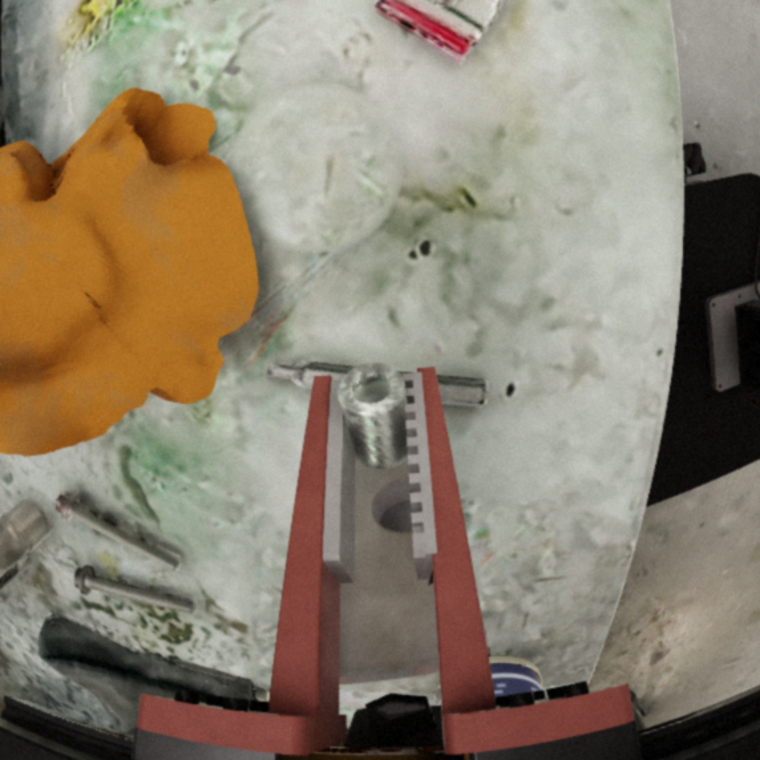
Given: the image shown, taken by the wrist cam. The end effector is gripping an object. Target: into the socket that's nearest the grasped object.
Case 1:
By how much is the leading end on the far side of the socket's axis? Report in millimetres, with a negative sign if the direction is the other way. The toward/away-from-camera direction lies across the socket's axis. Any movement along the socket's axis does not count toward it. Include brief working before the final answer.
Leading end at [383, 447], socket at [403, 506]
Gap along the axis ≈ 29.8 mm
Pushed straight in, it lands at [395, 501]
Its miss has a component of 6.0 px farther from the camera
Scale that way ≈ 3.03 px/mm
Offset = 6.0 / 3.03 = 2.0 mm
Final answer: 2.0
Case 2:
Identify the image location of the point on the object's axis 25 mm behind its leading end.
[371, 388]
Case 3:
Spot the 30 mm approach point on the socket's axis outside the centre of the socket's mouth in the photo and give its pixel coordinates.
[392, 452]
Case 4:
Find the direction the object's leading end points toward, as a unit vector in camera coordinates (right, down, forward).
[0.10, 0.72, 0.69]
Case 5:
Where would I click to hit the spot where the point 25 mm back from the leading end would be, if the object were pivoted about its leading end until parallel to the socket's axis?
[369, 380]
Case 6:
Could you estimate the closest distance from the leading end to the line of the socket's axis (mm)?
2.8 mm
